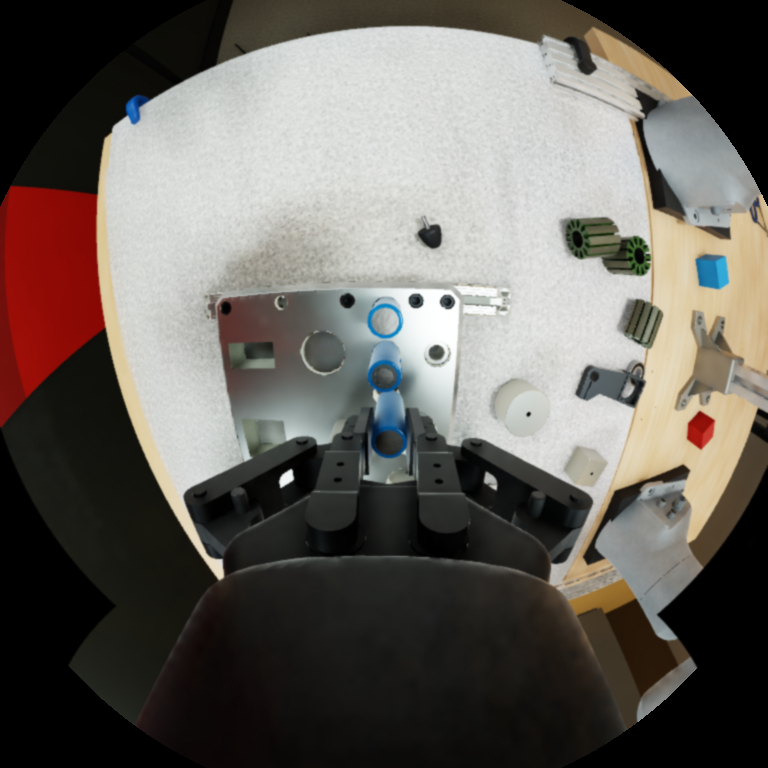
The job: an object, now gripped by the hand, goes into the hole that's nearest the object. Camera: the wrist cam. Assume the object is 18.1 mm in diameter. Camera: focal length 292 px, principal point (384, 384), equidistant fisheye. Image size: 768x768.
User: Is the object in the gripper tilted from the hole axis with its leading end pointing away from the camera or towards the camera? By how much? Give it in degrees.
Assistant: away, 5°

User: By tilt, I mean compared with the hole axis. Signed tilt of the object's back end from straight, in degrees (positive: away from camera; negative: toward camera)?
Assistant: -5°

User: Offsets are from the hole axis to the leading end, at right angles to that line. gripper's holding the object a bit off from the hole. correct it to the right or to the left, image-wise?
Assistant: to the left

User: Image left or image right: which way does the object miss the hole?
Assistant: Image right

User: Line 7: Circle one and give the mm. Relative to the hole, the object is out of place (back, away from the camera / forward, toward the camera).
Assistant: Back, away from the camera, 2.8 mm

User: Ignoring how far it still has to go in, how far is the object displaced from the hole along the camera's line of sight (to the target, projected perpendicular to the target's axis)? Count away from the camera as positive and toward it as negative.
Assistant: +2.8 mm

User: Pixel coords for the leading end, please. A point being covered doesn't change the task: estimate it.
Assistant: (390, 401)

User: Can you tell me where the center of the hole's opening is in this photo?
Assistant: (385, 394)

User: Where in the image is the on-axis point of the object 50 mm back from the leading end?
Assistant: (389, 431)

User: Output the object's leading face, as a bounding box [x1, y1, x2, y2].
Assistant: [377, 389, 403, 414]

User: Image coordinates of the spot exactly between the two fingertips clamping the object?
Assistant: (389, 428)

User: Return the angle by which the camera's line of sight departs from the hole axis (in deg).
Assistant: 22°

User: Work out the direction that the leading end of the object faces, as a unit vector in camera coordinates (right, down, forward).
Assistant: [0.03, -0.26, 0.96]

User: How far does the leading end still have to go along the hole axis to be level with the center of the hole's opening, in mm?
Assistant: 6.8 mm

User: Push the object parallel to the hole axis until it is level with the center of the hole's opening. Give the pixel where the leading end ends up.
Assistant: (390, 398)

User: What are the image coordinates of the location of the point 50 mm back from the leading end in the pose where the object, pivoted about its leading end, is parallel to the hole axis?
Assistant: (390, 438)
